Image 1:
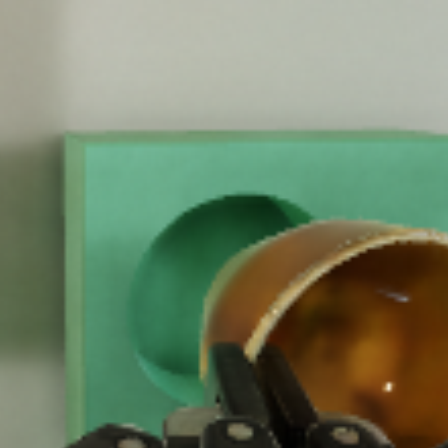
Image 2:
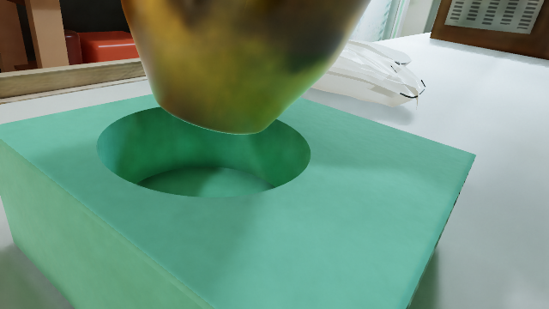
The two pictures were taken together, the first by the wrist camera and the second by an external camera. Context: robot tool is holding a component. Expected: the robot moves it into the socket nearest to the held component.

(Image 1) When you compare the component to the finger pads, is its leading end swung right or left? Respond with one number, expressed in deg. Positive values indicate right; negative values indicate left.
-20
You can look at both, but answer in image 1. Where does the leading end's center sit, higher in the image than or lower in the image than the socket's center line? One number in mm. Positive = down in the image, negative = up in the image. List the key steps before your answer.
Leading end at [259, 301], socket at [238, 307]
Gap along the axis ≈ 7.0 mm
Pushed straight in, it lands at [251, 295]
Its miss has a component of 11.7 px up in the image
Scale that way ≈ 3.28 px/mm
Offset = 11.7 / 3.28 = 3.6 mm
Answer: -3.6
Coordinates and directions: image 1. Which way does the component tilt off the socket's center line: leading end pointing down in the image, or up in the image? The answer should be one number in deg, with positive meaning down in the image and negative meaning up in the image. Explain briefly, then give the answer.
Leading end at [259, 301]
50 mm back along its center line: [374, 380]
If it were straight, that would be at [340, 362]
The difference has a component of 21.9 px down in the image
At about 4.17 px/mm, that's 21.9 / 4.17 = 5.3 mm
Its rear end leans asin(5.3 / 50) = 6° that way, so its leading end points up in the image
Answer: -6
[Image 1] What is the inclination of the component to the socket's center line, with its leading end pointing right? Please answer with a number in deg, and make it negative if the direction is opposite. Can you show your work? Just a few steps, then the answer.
Leading end at [259, 301]
50 mm back along its center line: [374, 380]
If it were straight, that would be at [340, 362]
The difference has a component of 38.7 px right
At about 4.18 px/mm, that's 38.7 / 4.18 = 9.3 mm
Its rear end leans asin(9.3 / 50) = 11° that way, so its leading end points left
Answer: -11
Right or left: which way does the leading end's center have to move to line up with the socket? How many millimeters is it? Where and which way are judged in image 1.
left, 3.8 mm
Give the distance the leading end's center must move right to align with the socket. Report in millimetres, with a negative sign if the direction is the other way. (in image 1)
-3.8
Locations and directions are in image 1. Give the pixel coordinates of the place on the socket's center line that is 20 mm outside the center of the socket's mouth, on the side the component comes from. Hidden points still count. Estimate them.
[262, 328]
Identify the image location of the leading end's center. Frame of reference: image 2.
[211, 113]
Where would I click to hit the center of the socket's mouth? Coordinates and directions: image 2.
[210, 138]
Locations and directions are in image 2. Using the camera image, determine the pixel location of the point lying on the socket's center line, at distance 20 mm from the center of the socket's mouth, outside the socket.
[212, 78]
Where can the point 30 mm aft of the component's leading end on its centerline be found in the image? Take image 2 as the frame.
[236, 20]
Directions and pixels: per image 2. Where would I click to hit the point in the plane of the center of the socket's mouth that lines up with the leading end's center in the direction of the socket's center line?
[210, 132]
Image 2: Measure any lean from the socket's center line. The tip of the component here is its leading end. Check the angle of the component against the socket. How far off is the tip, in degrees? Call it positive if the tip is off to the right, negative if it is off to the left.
-12°
